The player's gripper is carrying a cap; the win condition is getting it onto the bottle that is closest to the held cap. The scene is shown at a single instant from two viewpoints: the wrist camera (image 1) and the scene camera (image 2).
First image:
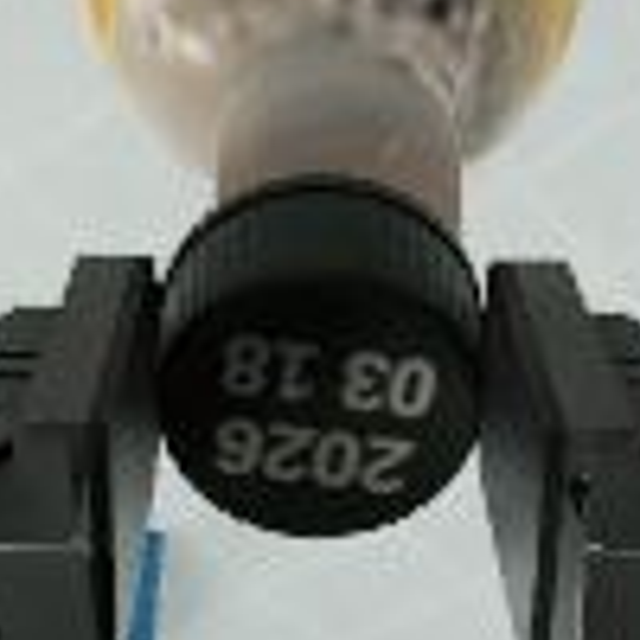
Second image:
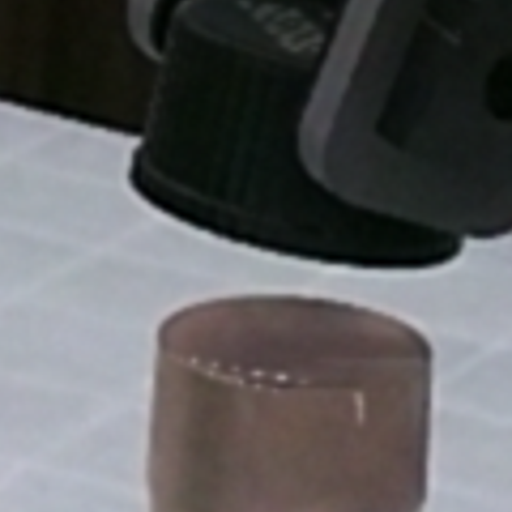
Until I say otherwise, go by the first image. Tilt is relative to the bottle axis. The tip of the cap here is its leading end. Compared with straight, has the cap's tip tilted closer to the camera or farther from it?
Farther from the camera.

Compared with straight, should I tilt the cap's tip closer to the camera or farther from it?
Closer to the camera.

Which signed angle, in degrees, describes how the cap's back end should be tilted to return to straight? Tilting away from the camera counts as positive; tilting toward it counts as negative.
+9°

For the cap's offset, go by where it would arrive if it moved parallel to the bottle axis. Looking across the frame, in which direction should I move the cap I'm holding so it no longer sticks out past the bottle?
To the right.

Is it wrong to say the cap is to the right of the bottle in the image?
Yes
